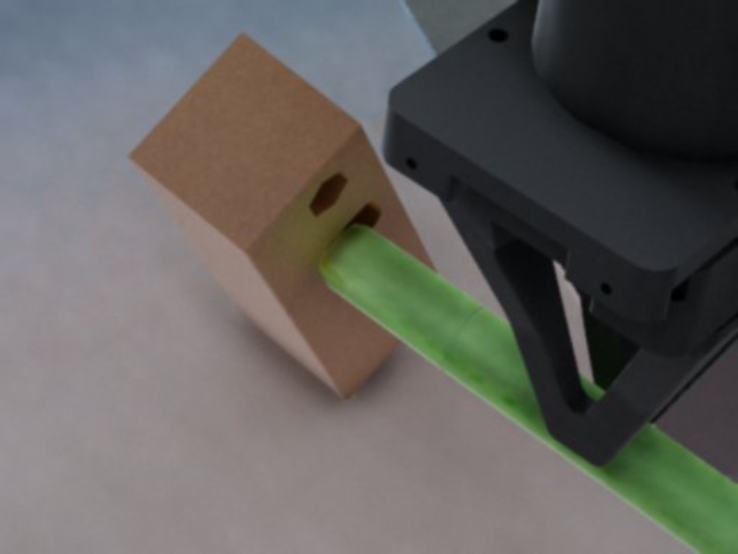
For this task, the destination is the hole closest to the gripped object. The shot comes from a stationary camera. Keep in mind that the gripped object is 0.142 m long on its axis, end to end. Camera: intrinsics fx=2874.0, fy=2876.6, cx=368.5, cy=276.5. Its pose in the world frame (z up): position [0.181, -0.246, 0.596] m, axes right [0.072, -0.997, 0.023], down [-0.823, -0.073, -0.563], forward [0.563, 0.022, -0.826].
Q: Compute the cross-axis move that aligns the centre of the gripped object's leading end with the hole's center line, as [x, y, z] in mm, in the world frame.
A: [4.5, -3.7, -1.5]
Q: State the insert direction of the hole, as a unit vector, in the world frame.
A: [0.64, 0.77, 0.00]
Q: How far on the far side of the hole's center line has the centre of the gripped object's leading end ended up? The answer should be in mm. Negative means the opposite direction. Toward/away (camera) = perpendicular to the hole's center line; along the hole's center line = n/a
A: -4
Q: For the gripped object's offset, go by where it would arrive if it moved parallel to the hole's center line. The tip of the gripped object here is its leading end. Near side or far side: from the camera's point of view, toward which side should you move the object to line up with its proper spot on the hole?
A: Far side
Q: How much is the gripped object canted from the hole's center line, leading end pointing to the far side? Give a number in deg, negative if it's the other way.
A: 1
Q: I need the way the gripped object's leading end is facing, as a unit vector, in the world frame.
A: [0.61, 0.79, -0.04]
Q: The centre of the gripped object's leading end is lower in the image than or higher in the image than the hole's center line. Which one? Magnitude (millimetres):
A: lower, 5 mm
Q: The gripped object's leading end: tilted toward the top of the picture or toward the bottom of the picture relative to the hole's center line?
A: down
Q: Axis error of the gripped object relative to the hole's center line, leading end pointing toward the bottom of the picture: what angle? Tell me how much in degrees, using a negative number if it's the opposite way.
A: 3
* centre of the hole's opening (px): (352, 234)
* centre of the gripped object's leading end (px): (336, 248)
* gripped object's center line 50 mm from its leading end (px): (509, 370)
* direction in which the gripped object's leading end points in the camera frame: [-0.75, -0.53, 0.40]
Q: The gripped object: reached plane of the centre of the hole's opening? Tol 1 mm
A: yes
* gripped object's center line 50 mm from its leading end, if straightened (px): (502, 382)
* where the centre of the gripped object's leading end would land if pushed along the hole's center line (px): (334, 246)
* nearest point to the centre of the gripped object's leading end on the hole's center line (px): (354, 236)
